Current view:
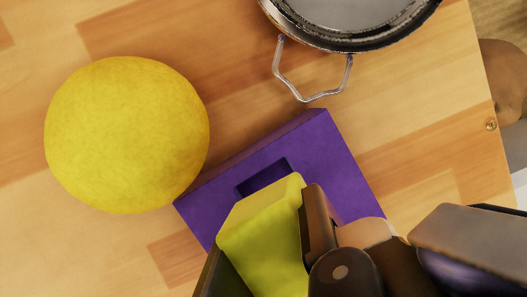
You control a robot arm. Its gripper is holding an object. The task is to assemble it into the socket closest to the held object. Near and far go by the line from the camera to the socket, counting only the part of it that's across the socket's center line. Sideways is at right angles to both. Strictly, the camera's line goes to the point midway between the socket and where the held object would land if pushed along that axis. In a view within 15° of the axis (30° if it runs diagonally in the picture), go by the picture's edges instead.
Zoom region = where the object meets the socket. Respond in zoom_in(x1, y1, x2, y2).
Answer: zoom_in(180, 97, 380, 297)
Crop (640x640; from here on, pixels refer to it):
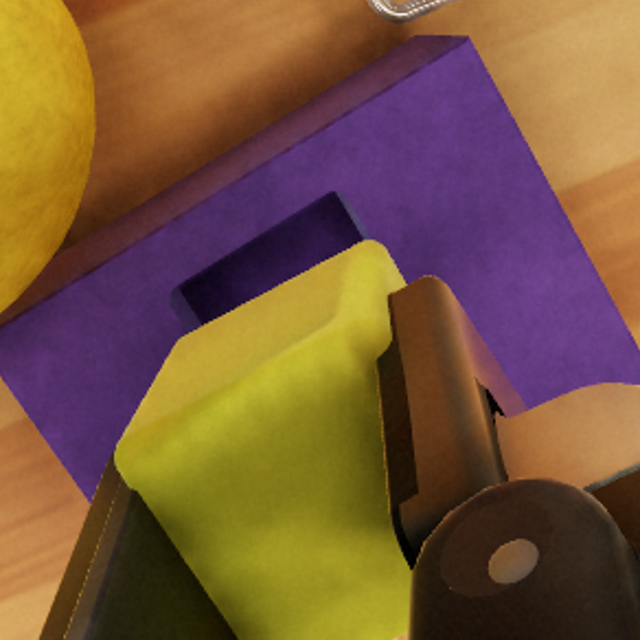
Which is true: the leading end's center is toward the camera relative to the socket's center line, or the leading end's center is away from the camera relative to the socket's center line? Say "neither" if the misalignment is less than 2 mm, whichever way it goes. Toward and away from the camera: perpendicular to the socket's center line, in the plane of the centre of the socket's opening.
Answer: neither
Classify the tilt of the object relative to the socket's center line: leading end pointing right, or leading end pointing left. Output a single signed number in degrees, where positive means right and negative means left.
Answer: 13
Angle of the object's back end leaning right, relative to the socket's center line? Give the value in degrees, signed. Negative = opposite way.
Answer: -13
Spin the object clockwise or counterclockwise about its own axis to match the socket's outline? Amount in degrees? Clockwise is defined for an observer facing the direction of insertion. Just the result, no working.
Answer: 0°
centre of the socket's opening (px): [304, 324]
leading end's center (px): [331, 386]
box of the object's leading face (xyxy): [172, 230, 495, 529]
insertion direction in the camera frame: [-0.11, -0.15, 0.98]
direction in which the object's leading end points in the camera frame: [0.12, -0.19, 0.97]
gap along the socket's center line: 25.0 mm
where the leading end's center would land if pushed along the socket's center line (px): [302, 321]
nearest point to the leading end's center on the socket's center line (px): [333, 389]
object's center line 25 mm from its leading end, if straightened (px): [377, 487]
